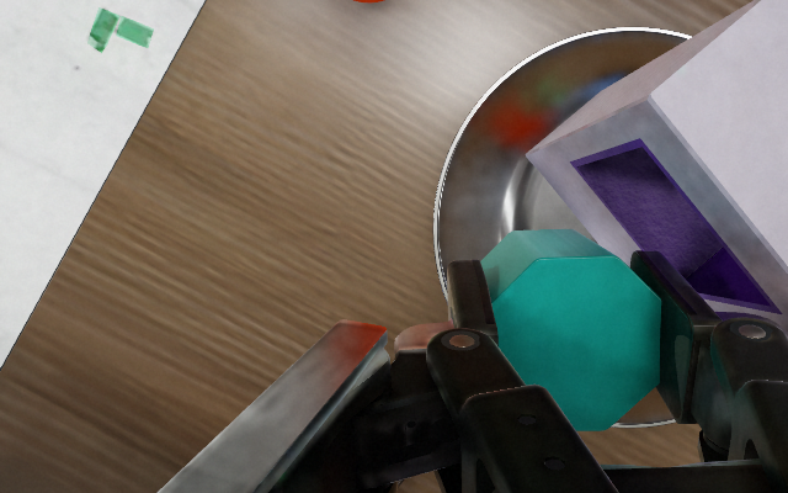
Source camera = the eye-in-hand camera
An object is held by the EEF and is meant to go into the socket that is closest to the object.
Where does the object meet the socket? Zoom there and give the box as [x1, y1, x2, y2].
[378, 40, 788, 450]
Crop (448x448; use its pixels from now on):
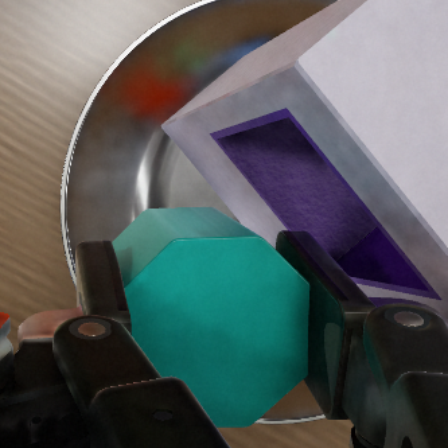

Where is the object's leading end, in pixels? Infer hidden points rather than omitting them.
(260, 244)

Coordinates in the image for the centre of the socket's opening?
(309, 205)

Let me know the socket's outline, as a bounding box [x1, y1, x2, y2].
[216, 117, 430, 291]

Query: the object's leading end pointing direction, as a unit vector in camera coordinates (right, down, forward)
[0.69, -0.71, -0.13]

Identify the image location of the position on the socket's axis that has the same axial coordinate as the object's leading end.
(261, 245)

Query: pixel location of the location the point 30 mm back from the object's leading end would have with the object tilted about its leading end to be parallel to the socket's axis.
(150, 336)

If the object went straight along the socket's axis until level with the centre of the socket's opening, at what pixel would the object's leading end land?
(307, 203)

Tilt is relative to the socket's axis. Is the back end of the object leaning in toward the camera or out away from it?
away

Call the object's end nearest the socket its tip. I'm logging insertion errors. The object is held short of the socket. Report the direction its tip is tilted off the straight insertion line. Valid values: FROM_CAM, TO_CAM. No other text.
TO_CAM

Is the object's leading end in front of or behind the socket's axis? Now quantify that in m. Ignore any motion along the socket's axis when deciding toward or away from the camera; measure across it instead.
Behind, 0.0001 m

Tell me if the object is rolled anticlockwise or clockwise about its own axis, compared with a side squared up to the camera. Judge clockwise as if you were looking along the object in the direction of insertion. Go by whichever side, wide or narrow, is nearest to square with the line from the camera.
Clockwise

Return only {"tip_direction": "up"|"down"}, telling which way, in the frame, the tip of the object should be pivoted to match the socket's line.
{"tip_direction": "down"}

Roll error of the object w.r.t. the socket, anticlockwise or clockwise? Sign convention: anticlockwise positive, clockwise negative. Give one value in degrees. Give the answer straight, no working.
-3

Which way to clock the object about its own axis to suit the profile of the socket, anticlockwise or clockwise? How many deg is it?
Anticlockwise, 3°
